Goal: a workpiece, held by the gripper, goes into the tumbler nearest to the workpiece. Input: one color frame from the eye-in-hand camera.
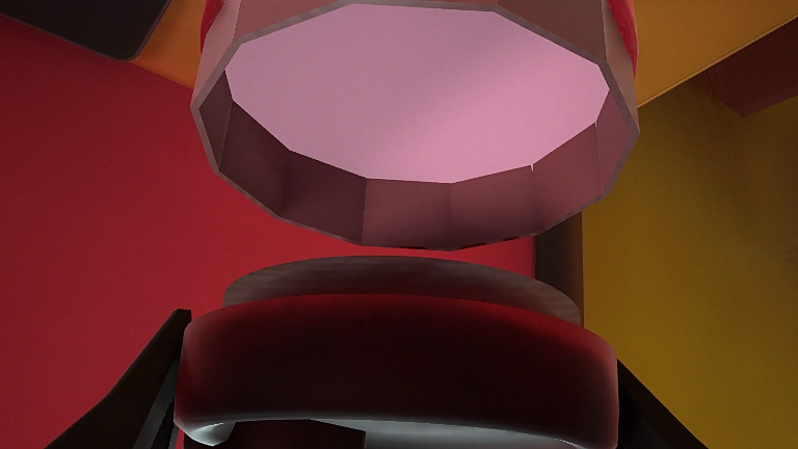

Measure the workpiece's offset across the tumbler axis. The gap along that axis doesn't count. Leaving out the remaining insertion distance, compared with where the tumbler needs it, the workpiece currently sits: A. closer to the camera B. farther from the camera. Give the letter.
B
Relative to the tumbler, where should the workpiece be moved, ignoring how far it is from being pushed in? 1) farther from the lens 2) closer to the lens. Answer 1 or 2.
2
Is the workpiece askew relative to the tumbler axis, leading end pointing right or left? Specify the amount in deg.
1° right
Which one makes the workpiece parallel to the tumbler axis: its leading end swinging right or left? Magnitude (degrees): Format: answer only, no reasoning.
1° left
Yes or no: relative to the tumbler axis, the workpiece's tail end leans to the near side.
No
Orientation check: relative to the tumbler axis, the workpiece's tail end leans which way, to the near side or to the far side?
Far side
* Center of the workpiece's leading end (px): [400, 313]
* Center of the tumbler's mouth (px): [412, 152]
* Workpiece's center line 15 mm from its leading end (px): [396, 386]
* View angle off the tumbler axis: 56°
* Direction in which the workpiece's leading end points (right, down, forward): [0.06, -0.93, 0.37]
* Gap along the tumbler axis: 17 mm
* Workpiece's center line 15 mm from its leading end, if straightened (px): [397, 384]
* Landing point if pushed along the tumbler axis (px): [404, 238]
